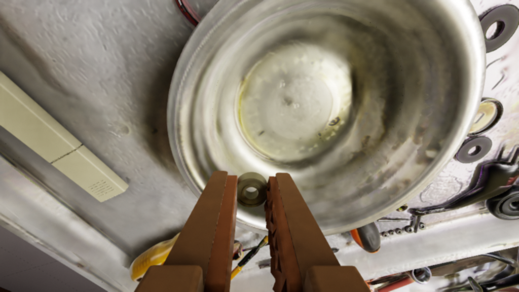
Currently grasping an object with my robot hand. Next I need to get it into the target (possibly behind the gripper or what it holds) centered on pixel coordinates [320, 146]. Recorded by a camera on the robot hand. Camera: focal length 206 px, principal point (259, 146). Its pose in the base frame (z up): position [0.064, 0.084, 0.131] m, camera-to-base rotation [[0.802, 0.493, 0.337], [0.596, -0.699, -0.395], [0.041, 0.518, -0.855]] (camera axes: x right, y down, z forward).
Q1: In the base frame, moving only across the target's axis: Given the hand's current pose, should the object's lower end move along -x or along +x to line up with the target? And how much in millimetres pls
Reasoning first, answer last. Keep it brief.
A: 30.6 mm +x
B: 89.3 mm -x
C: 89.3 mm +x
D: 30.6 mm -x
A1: Move right ≈ 29.0 mm, along [0.57, 0.82, 0.00]
Move to the far side ≈ 17.2 mm, along [0.82, -0.57, 0.00]
x: 29.0 × 0.57 + 17.2 × 0.82 = 30.6 mm
=> A

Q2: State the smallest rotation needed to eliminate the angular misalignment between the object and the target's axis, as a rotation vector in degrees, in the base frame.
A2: [9, 6, 0]

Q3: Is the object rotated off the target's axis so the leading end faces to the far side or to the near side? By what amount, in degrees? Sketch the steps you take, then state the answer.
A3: Leading end at (251, 186)
10 mm back along its center line: (251, 206)
If it were straight, that would be at (251, 211)
The difference has a component of 4.9 px to the near side
At about 2.76 px/mm, that's 4.9 / 2.76 = 1.8 mm
Its rear end leans asin(1.8 / 10) = 10° that way, so its leading end points to the far side
=> Far side, 10°

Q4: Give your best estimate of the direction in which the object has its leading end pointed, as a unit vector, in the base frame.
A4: [0.11, -0.15, -0.98]

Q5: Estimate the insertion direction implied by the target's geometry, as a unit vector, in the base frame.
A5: [0.00, 0.00, -1.00]

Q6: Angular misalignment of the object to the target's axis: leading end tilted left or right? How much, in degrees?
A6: Left, 4°

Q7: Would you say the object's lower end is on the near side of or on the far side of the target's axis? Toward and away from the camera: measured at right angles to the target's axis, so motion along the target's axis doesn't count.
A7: Near side

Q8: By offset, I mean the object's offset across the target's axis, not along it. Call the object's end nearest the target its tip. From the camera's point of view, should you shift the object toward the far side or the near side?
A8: The far side

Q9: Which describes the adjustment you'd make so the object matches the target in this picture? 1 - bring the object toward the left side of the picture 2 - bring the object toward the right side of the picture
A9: 2

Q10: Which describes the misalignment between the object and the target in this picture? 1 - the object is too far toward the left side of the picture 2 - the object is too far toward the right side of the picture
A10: 1
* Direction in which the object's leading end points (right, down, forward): [-0.04, -0.35, 0.94]
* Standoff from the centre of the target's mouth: 34.0 mm
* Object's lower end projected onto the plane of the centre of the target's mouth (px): (250, 134)
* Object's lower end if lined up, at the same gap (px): (350, 199)
